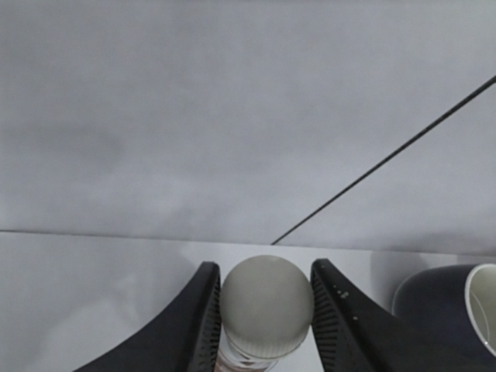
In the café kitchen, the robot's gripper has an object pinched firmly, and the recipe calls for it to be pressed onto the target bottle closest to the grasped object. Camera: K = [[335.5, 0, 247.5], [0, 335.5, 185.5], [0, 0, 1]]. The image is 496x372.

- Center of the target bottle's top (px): (257, 330)
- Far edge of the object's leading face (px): (306, 301)
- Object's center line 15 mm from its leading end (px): (266, 296)
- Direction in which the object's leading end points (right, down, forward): [0.02, 0.67, 0.74]
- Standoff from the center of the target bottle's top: 9.5 mm
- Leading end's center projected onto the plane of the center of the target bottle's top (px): (257, 316)

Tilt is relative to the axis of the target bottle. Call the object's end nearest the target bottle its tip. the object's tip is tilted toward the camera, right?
no

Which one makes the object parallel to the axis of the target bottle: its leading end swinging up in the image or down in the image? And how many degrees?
Up, 20°

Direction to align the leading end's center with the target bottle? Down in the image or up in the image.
Down

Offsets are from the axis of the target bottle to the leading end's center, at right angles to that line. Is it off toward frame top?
Yes

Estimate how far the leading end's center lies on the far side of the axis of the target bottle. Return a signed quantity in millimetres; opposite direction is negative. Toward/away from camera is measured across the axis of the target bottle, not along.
0.7
